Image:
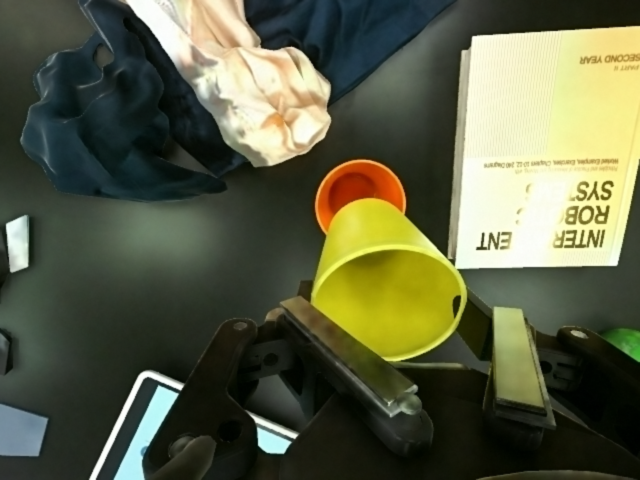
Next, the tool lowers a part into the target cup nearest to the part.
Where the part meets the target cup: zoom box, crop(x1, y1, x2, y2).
crop(260, 130, 490, 360)
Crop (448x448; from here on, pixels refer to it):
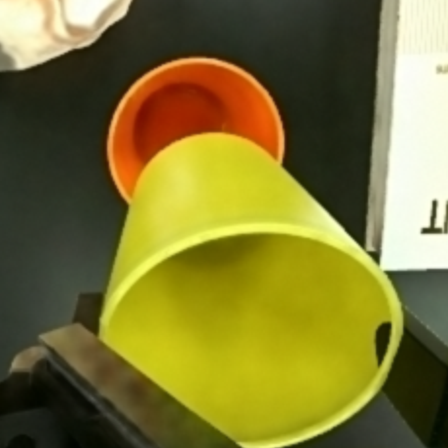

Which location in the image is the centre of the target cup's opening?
[195, 148]

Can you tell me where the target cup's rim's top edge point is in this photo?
[198, 62]

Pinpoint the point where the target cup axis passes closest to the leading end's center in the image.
[205, 160]

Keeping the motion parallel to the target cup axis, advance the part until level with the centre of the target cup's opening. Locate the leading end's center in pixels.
[196, 180]

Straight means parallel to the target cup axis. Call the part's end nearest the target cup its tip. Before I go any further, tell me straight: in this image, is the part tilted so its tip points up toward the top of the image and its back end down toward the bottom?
Yes

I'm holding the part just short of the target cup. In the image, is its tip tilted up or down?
Up

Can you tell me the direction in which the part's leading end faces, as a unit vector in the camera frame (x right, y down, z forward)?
[0.02, -0.50, 0.86]

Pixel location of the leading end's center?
[207, 197]

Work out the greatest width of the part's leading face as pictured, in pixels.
138

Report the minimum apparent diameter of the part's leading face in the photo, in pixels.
118

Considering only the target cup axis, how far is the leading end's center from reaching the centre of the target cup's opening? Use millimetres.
Unclear from nearly end-on: about 26 to 52 mm. A side view would help.

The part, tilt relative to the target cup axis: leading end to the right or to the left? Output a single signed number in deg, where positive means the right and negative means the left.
-1.0

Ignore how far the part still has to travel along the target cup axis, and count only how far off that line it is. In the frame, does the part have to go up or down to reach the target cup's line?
It has to go up in the frame.

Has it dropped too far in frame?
Yes

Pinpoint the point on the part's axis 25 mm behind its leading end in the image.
[215, 232]

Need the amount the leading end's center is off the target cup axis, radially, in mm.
14.3
